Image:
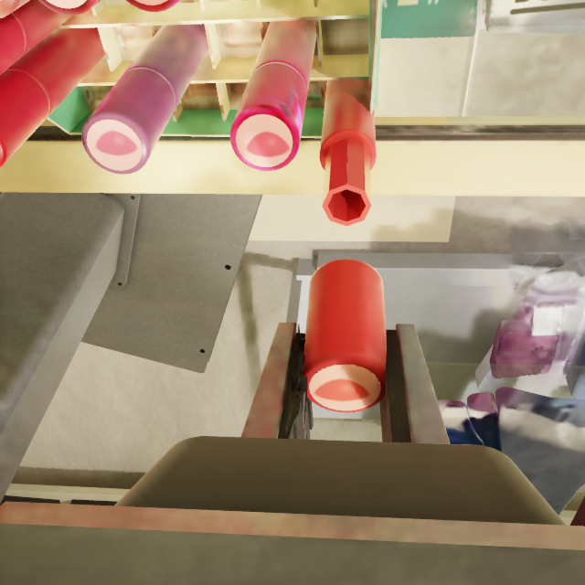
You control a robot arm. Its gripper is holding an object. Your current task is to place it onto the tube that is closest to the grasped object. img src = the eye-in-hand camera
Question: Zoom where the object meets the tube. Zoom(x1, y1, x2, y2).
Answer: zoom(180, 100, 510, 430)
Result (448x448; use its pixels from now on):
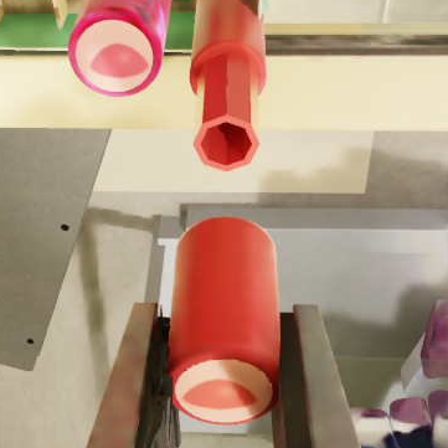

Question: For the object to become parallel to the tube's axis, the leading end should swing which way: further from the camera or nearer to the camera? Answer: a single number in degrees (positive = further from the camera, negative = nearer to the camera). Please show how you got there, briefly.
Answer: If it were straight, the object would be seen about 40° from end-on
It's seen about 41° from end-on
Its back end leans 41 - 40 = 1° further from the camera, so its leading end points nearer to the camera
Answer: 1

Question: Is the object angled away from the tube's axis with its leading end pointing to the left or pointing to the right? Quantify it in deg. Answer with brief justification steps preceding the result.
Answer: Leading end at (225, 253)
30 mm back along its center line: (223, 391)
If it were straight, that would be at (222, 389)
The difference has a component of 0.7 px to the right
At about 7.07 px/mm, that's 0.7 / 7.07 = 0.1 mm
Its back end leans asin(0.1 / 30) = 0° that way
Answer: 0 degrees
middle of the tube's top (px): (226, 144)
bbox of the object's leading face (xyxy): [175, 214, 276, 290]
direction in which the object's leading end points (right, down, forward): [0.08, -0.66, 0.75]
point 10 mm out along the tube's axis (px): (225, 173)
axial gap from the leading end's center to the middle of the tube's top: 28.9 mm
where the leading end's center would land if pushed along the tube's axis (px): (227, 159)
